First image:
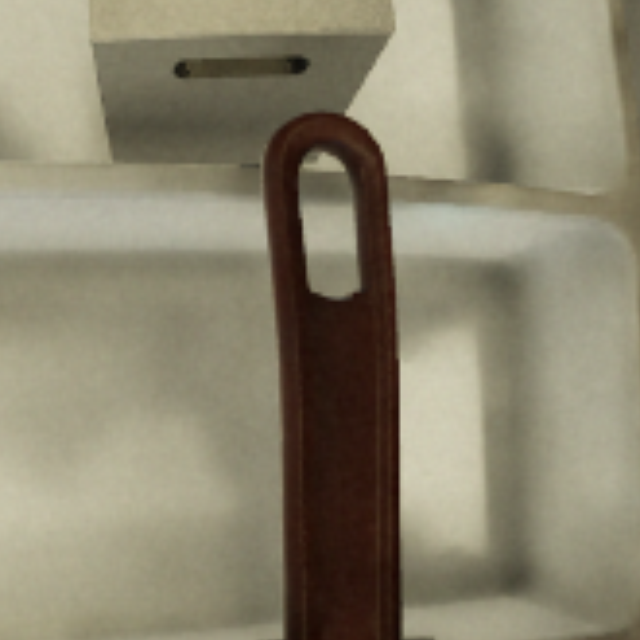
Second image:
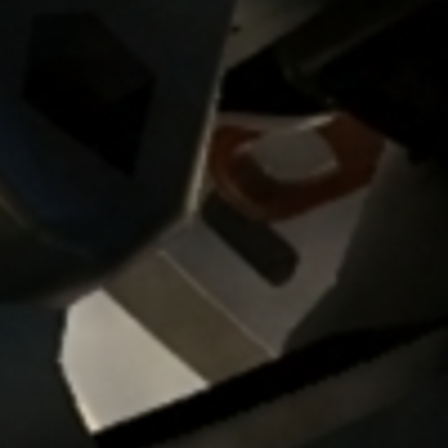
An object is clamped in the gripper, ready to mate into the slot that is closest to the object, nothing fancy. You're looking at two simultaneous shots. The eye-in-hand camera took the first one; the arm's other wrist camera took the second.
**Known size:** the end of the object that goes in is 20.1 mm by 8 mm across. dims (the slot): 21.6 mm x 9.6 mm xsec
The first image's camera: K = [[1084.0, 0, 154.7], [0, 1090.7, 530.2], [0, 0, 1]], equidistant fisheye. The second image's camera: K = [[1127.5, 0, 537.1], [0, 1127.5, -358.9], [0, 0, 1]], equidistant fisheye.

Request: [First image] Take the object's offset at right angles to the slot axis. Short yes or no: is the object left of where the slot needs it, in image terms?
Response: No
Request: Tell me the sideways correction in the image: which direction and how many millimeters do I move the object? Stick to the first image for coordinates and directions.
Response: Left, 11.7 mm
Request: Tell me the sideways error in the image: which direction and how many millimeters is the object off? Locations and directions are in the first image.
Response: Right, 11.7 mm
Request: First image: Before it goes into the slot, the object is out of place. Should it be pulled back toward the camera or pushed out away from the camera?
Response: Pulled back
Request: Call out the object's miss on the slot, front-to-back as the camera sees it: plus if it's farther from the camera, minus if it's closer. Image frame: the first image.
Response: +1.7 mm
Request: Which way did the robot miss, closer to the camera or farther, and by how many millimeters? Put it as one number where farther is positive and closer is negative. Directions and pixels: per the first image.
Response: +1.7 mm
